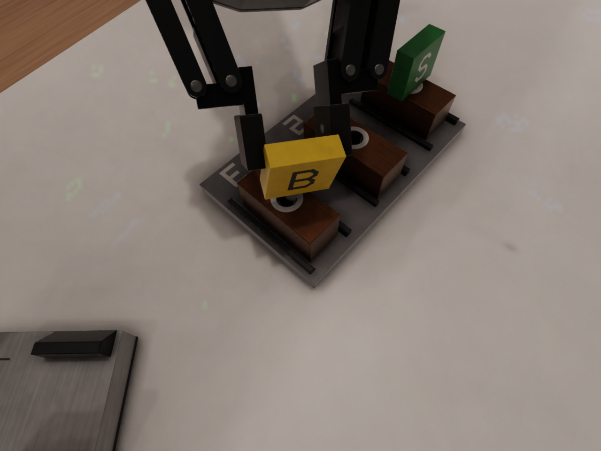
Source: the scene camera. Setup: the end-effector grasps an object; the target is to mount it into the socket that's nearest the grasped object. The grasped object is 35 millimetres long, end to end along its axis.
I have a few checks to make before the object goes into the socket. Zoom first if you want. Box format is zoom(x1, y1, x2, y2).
zoom(230, 120, 330, 220)
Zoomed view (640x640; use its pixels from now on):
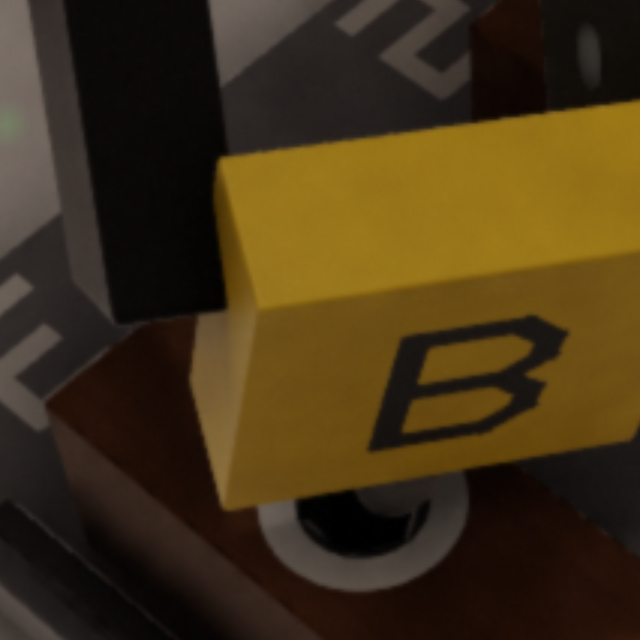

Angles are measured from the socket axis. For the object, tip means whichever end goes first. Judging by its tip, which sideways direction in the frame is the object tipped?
Left

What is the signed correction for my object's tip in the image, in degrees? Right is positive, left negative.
10°

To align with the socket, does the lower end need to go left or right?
Left

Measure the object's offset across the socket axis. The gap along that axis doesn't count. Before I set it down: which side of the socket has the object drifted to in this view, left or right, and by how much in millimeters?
Right, 2 millimeters

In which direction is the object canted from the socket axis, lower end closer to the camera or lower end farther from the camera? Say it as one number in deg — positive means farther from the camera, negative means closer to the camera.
10

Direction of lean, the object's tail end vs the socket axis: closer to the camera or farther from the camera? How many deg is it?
Closer, 10°

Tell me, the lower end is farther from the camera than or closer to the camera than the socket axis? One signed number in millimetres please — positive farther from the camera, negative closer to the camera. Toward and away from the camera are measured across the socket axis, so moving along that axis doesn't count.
-1

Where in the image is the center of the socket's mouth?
(362, 500)

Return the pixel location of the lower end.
(388, 487)

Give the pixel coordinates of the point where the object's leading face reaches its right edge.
(427, 486)

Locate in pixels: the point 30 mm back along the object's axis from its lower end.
(468, 247)

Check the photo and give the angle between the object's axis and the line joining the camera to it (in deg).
26°

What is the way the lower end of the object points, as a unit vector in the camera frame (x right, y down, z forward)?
[-0.17, 0.34, 0.92]

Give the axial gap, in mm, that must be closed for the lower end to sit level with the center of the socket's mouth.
2 mm

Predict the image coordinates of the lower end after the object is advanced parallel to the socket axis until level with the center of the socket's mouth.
(390, 504)
